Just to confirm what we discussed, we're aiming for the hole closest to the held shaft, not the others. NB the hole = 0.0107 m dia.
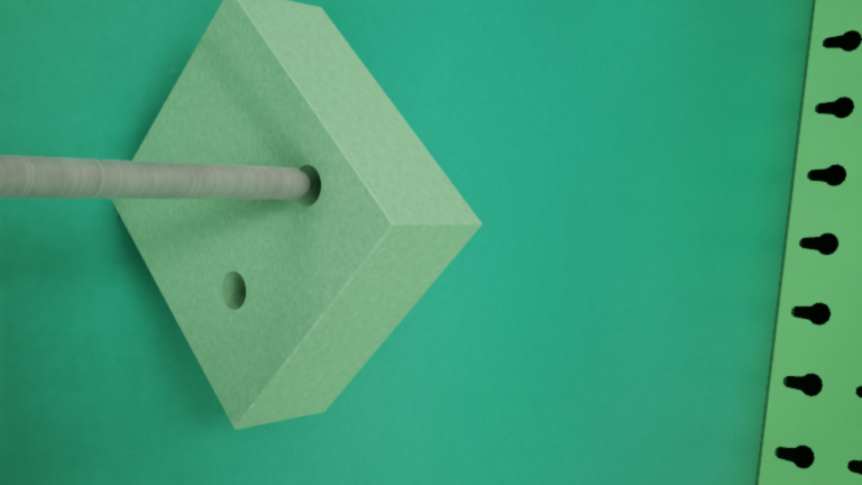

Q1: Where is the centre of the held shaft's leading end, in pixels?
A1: (301, 183)

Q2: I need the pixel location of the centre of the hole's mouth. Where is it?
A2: (306, 185)

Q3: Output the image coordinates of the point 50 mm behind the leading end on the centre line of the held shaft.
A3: (154, 180)

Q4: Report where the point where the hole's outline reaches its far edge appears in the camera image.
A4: (292, 185)

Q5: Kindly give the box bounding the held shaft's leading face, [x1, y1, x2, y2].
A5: [291, 170, 311, 196]

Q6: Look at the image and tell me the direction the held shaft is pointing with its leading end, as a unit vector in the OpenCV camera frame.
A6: [0.52, -0.03, 0.85]

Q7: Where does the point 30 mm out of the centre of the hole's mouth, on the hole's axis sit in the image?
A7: (211, 183)

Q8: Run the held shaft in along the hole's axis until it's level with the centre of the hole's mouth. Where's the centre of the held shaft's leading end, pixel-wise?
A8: (308, 183)

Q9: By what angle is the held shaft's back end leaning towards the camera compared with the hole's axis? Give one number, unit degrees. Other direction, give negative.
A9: 9.2

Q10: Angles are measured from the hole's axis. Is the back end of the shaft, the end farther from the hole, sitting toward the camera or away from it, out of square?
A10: Toward the camera

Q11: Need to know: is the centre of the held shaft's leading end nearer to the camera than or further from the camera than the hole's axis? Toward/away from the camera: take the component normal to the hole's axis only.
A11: nearer

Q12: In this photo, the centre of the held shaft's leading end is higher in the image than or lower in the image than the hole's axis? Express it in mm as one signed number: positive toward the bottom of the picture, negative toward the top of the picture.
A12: -0.5
